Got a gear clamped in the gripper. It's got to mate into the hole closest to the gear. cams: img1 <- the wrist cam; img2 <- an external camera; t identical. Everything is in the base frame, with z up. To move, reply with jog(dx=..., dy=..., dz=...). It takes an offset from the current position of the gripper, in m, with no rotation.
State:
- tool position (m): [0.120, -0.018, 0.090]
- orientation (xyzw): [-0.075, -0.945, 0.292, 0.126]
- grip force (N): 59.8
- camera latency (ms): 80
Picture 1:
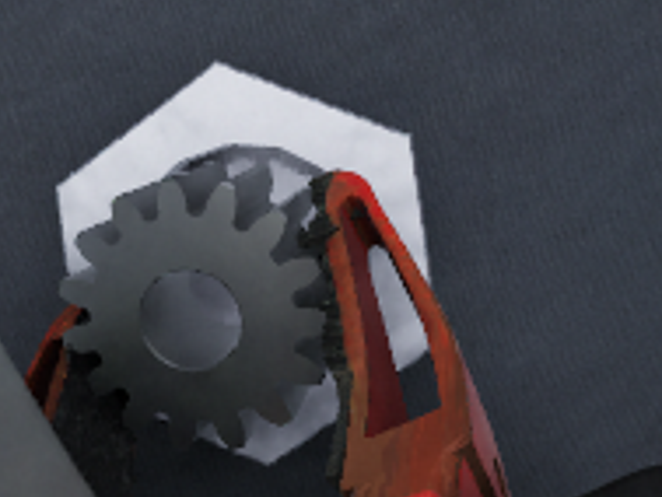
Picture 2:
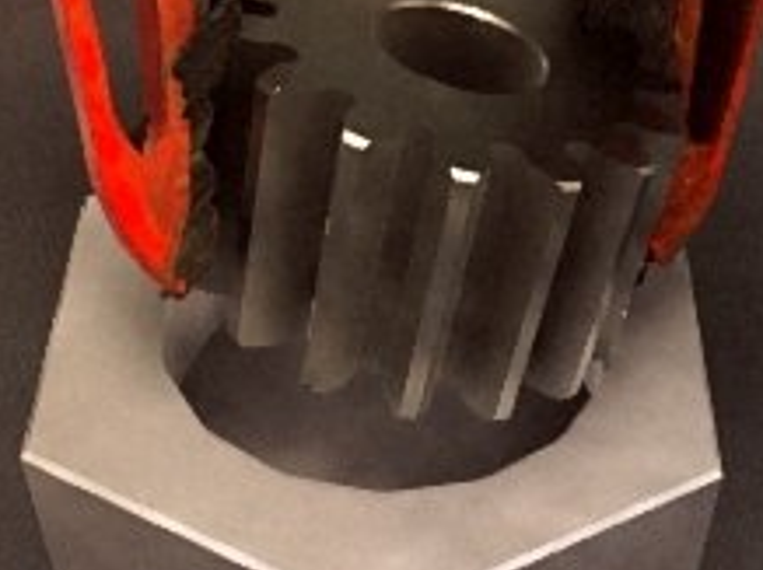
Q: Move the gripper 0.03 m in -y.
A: jog(dx=0.000, dy=-0.030, dz=0.000)
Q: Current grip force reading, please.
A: 59.8 N
